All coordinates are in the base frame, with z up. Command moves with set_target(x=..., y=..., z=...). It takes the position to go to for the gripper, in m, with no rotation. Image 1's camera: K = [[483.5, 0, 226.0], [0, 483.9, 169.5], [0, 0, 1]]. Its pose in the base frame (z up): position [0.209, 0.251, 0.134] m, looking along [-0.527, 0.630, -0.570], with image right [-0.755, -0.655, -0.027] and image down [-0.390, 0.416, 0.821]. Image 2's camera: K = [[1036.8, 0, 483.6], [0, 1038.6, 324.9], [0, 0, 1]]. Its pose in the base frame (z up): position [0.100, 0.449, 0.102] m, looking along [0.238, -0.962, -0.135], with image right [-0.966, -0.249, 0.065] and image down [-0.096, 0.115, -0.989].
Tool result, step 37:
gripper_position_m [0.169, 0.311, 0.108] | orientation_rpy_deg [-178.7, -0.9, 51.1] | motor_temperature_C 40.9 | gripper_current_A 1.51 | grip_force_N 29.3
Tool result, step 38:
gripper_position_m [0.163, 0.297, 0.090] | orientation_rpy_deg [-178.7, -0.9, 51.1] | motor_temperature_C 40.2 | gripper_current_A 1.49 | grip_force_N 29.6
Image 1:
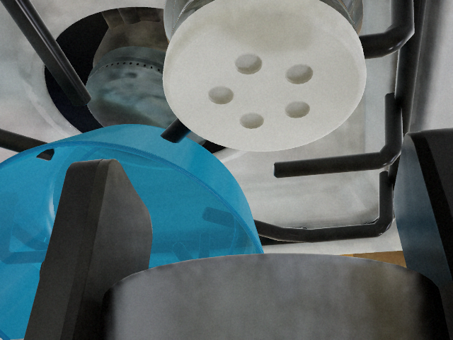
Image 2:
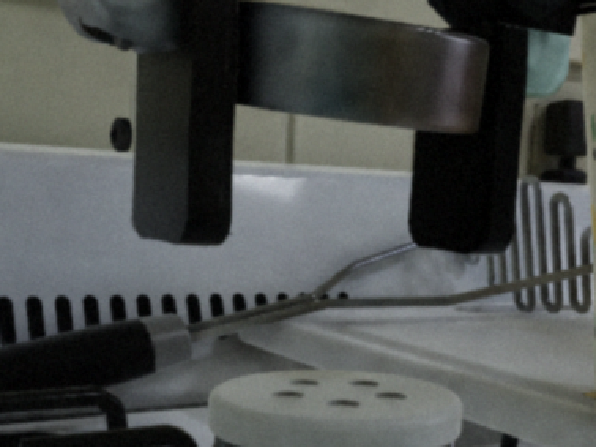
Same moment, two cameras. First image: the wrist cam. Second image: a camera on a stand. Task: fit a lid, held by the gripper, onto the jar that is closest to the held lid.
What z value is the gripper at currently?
0.090 m
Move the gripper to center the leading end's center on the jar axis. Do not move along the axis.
set_target(x=0.160, y=0.300, z=0.090)
